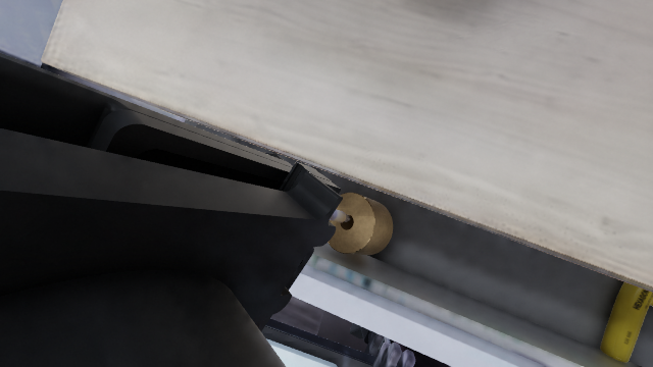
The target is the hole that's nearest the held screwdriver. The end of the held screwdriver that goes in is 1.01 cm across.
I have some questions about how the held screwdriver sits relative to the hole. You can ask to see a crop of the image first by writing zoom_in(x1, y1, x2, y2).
zoom_in(290, 150, 400, 260)
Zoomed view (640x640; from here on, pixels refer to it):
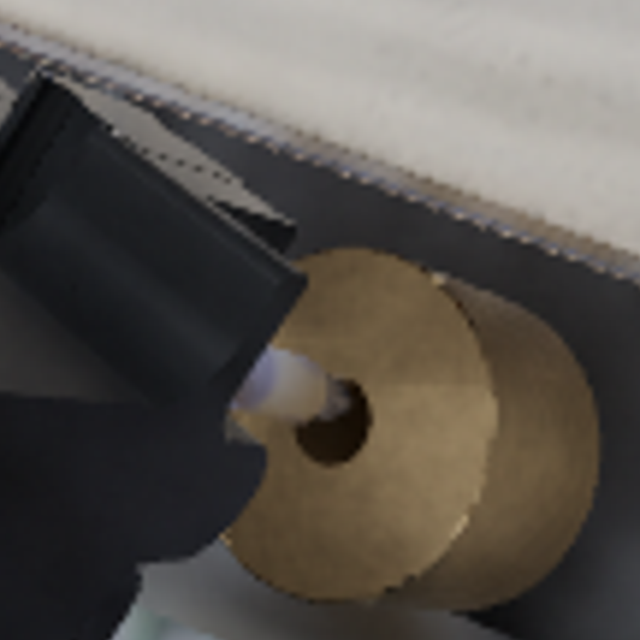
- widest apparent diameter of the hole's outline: 92 px
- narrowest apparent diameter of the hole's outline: 77 px

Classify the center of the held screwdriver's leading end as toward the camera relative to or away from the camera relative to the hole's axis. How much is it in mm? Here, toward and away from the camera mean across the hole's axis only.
toward, 2.1 mm
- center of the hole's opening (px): (332, 420)
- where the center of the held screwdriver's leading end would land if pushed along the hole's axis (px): (348, 403)
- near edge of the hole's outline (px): (370, 430)
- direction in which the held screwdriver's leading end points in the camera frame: [0.58, 0.24, 0.78]
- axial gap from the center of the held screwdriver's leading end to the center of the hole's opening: 0.4 mm
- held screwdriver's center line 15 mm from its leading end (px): (293, 388)
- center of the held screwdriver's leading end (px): (346, 402)
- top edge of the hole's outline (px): (342, 375)

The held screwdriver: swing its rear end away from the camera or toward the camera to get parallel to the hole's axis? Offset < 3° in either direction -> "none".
none

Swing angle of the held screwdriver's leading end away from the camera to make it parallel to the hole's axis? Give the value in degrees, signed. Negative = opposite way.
0
